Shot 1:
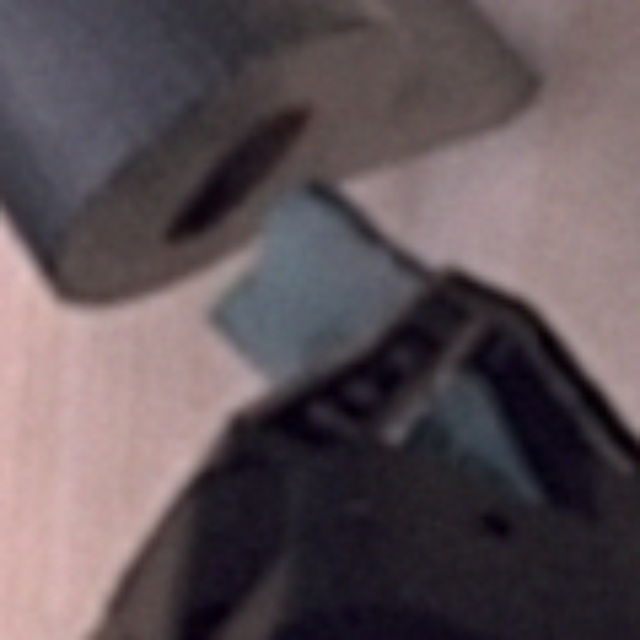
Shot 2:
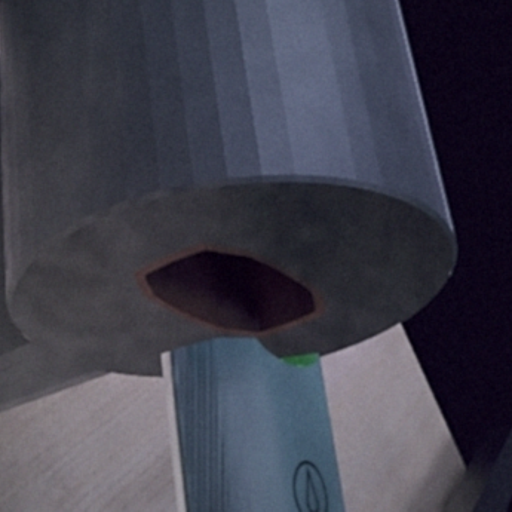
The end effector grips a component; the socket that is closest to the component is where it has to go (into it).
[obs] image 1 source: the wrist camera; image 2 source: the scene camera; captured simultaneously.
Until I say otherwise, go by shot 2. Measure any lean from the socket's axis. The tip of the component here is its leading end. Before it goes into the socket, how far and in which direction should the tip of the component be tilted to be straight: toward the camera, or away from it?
10° away from the camera
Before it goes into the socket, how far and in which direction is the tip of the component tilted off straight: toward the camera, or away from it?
10° toward the camera
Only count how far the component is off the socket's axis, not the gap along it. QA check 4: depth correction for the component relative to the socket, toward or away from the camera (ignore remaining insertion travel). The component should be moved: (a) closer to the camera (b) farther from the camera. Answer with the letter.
b
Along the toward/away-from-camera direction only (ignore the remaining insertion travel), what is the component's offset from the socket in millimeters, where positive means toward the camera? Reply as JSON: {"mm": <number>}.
{"mm": 3}
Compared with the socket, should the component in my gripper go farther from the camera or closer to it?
It should go farther from the camera.
